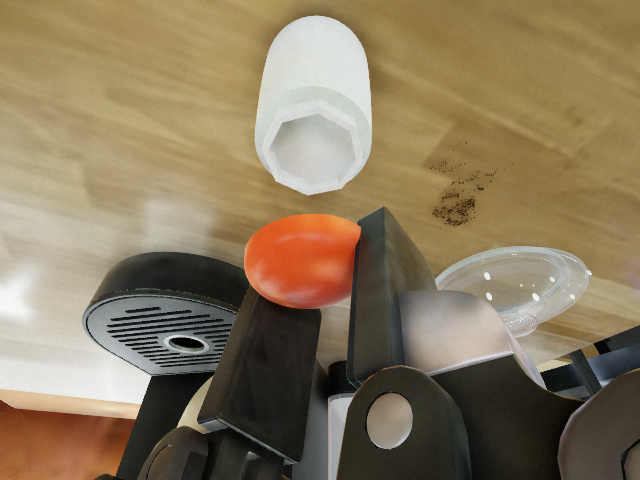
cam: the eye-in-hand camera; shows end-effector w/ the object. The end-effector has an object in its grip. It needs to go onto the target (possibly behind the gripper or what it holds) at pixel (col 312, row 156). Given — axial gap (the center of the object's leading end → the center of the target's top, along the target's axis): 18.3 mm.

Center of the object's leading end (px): (309,255)
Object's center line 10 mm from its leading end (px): (312,294)
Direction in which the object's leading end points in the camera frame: [-0.07, -0.79, 0.61]
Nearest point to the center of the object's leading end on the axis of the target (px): (309,208)
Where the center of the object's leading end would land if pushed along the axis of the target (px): (312,203)

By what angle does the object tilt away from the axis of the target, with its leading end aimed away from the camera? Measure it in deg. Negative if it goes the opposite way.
-4

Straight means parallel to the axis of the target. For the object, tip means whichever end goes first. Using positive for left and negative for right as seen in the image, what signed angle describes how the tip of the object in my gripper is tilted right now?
5°

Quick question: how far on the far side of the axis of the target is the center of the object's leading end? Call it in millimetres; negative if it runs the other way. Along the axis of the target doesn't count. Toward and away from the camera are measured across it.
+14.6
